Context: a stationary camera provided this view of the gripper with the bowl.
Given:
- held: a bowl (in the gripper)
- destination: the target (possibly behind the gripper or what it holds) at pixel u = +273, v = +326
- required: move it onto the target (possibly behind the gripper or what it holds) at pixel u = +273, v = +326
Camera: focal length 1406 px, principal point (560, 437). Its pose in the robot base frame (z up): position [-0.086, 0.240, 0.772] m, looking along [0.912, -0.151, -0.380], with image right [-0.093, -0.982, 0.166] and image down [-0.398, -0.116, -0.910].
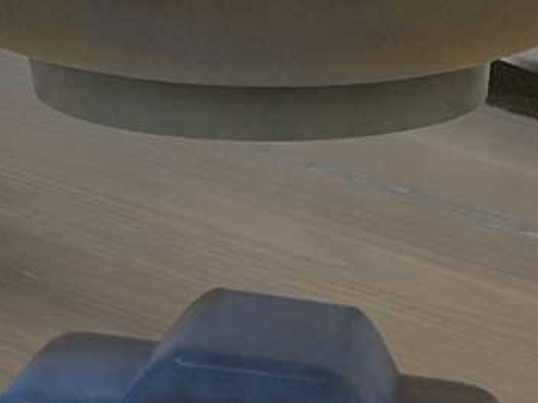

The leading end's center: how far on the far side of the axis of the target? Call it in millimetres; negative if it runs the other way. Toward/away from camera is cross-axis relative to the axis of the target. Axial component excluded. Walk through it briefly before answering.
Leading end at (267, 84), target at (273, 326)
Gap along the axis ≈ 28.1 mm
Pushed straight on, it lands at (249, 297)
Its miss has a component of 25.9 px farther from the camera
Scale that way ≈ 2.52 px/mm
Offset = 25.9 / 2.52 = 10.3 mm
=> 10.3
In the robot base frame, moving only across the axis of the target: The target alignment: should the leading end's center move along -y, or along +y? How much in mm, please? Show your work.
Move right ≈ 3.4 mm, along [0.07, -1.00, 0.00]
Move farther from the camera ≈ -10.3 mm, along [1.00, 0.07, 0.00]
y: 3.4 × -1.0 + -10.3 × 0.07 = -4.1 mm
=> 4.1 mm -y
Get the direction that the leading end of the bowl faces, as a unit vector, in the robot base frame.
[0.05, -0.12, -0.99]
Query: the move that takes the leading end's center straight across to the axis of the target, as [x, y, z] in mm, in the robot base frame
[-10.0, -4.2, 0.0]
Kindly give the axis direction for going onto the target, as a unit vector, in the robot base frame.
[0.00, 0.00, -1.00]
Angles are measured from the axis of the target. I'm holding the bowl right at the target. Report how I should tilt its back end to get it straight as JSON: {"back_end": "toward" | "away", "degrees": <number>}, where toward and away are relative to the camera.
{"back_end": "away", "degrees": 3}
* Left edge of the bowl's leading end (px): (36, 79)
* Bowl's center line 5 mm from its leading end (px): (265, 43)
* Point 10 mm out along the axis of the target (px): (280, 250)
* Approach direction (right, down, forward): [-0.17, 0.91, 0.38]
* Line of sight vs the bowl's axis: 77 degrees
